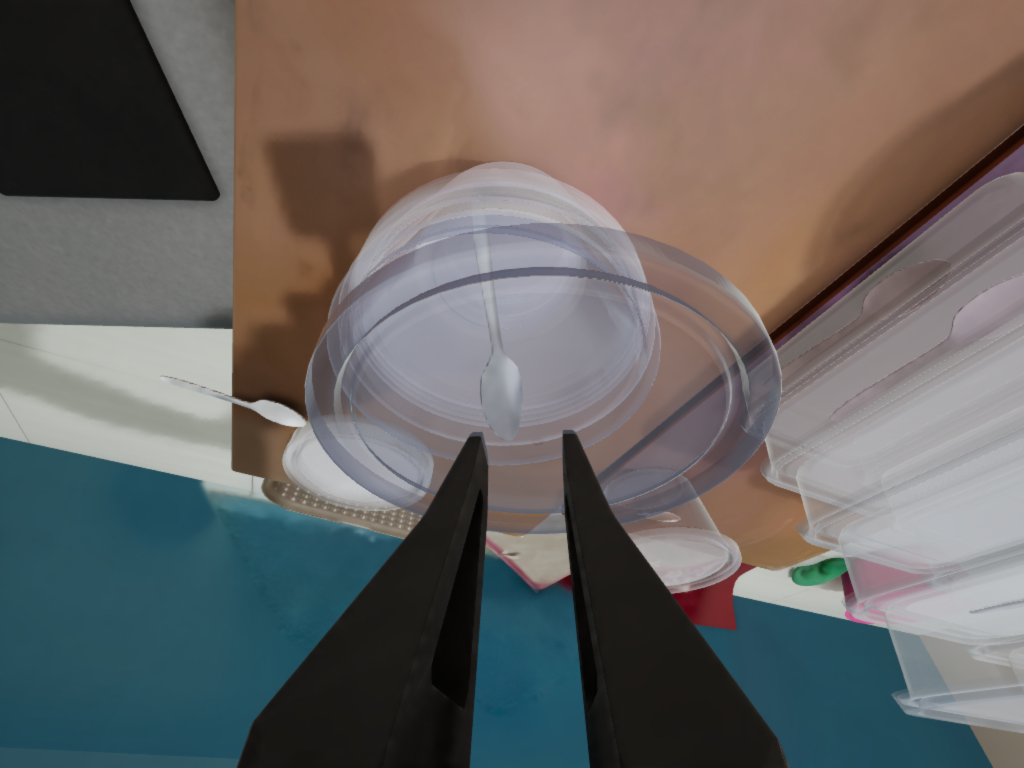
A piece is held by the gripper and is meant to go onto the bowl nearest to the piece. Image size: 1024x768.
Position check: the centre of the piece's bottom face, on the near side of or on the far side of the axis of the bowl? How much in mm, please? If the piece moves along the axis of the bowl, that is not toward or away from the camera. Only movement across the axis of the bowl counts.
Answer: near side, 15.4 mm
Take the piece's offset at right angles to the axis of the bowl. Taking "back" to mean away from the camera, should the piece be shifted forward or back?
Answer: back
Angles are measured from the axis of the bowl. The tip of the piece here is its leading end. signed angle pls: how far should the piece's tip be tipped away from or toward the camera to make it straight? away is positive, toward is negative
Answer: +3°
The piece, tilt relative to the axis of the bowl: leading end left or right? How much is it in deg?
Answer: 0°
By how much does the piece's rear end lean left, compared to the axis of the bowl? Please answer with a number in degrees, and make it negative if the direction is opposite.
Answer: 0
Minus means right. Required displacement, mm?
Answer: 14.0 mm
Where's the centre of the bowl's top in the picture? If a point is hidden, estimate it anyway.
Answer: [493, 376]
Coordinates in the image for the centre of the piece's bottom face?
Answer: [537, 423]
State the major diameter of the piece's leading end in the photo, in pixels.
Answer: 459 px
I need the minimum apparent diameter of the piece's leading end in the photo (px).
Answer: 291 px
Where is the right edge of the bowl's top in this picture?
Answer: [656, 380]
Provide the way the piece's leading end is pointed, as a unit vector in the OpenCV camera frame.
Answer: [0.02, -0.75, 0.66]
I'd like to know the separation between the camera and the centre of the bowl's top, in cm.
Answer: 15.5 cm
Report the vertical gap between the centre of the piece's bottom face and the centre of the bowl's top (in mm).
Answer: 33.6 mm
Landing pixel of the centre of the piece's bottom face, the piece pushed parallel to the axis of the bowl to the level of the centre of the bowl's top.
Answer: [535, 344]
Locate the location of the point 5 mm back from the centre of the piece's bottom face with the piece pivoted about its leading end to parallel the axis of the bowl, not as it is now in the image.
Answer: [537, 438]
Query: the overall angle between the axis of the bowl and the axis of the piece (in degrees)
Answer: 3°
